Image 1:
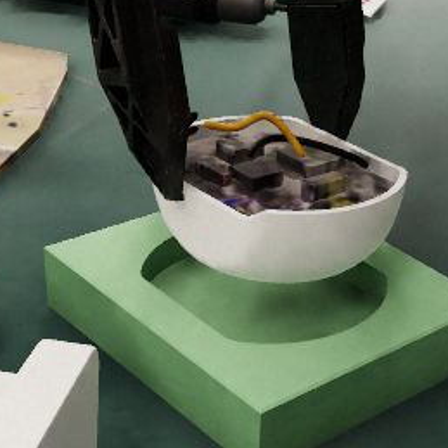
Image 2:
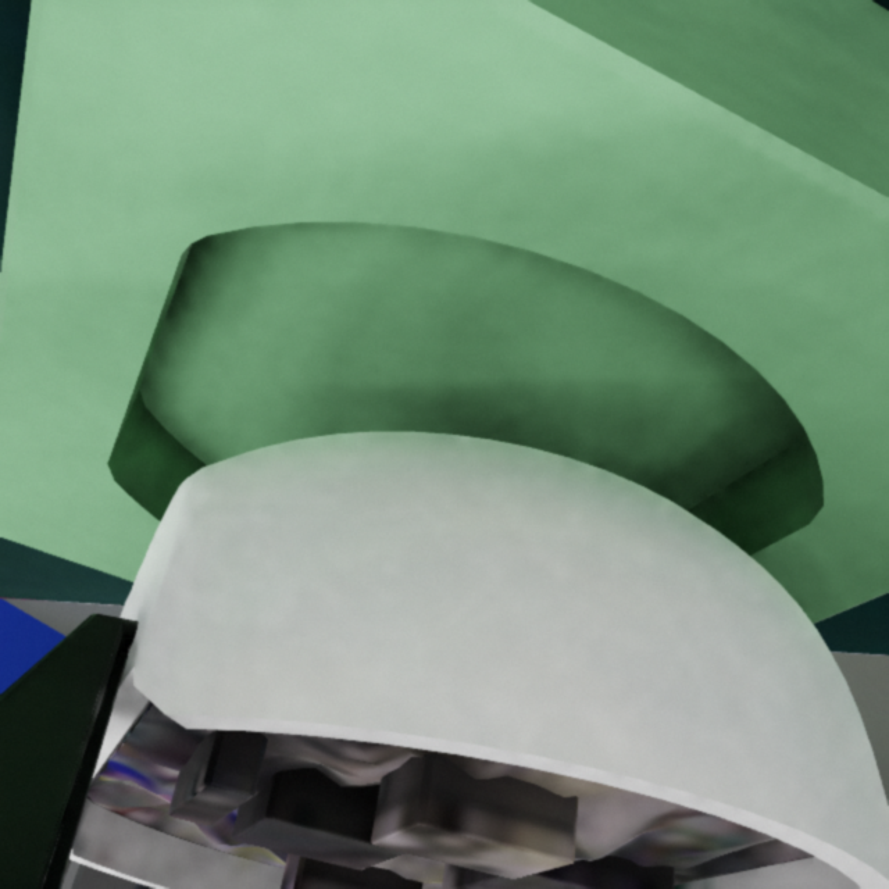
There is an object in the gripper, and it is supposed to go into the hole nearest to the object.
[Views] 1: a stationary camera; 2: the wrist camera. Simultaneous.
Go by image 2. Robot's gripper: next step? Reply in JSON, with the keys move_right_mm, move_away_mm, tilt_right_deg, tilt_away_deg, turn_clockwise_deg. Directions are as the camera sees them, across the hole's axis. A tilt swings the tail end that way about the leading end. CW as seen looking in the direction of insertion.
{"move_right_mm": -4.6, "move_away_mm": -0.2, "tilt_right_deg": -3, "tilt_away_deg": 1, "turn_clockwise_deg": 0}

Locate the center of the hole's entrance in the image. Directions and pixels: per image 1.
(266, 275)

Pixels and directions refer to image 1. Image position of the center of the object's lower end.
(275, 240)

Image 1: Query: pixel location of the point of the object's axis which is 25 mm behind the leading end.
(279, 170)

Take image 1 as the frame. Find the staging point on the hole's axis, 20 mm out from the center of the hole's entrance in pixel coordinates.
(268, 222)

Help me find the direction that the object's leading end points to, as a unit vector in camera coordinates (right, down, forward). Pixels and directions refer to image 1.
[-0.10, 0.87, 0.48]

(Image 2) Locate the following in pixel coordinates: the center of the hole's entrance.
(432, 491)

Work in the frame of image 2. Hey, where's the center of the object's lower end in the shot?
(455, 591)

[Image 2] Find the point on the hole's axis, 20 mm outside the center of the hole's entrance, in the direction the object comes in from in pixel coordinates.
(395, 660)

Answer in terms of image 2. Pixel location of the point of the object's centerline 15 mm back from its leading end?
(435, 730)

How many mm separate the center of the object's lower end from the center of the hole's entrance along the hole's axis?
11.2 mm

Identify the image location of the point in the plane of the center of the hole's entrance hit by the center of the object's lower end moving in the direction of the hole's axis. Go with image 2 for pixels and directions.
(472, 501)

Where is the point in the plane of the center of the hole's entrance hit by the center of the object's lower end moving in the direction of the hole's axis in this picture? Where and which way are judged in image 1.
(273, 269)

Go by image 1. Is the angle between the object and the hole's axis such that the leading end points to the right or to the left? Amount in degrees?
0°
